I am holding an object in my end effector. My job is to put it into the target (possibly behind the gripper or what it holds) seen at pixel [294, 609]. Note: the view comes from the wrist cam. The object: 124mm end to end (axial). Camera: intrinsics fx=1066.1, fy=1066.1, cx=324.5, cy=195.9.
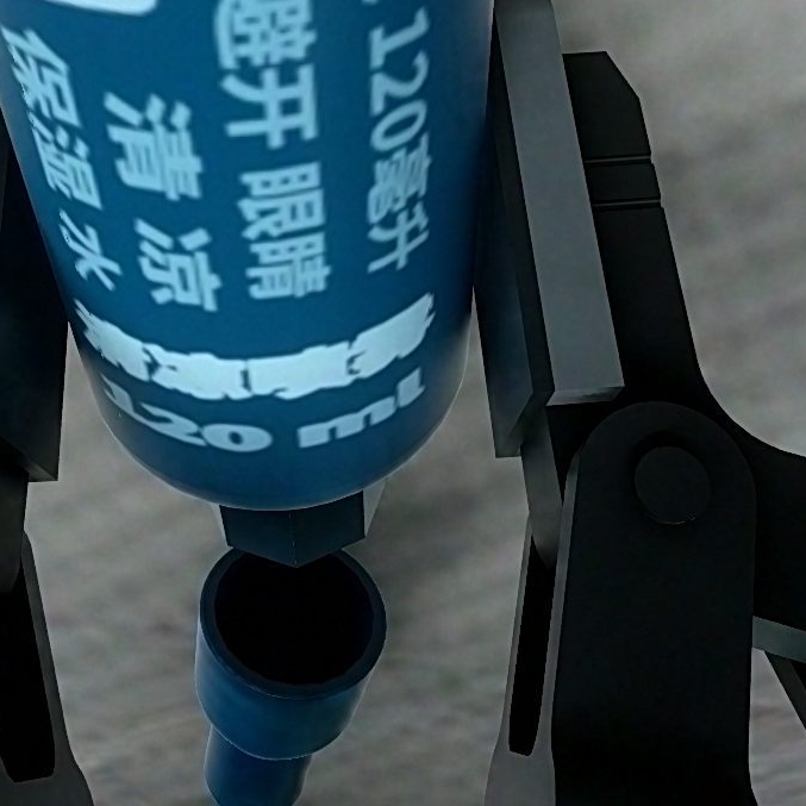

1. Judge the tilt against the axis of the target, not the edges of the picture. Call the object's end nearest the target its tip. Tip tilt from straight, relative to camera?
11° away from the camera.

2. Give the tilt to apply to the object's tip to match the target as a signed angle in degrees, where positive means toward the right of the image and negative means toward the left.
-10°

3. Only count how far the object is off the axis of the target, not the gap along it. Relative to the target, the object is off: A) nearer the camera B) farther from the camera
A

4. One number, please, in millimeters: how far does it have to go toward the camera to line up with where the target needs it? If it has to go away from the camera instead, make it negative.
-9.8 mm

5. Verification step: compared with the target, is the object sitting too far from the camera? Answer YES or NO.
NO

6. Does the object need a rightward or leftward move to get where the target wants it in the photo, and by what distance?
Rightward, 3.8 mm
